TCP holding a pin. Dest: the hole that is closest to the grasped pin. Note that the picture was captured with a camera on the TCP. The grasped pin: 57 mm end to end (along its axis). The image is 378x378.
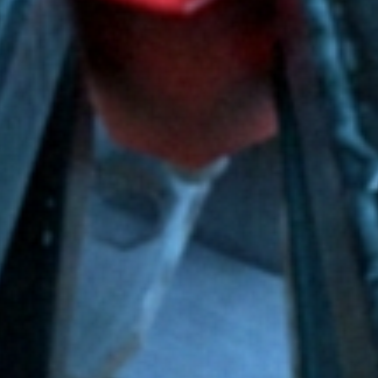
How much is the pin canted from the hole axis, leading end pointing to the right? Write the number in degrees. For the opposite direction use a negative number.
+1.2
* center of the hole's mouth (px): (124, 198)
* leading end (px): (195, 172)
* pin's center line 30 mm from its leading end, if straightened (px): (195, 49)
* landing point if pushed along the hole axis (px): (195, 192)
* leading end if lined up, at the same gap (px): (121, 177)
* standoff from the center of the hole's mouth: 6 mm
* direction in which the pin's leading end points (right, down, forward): [0.08, 0.45, 0.89]
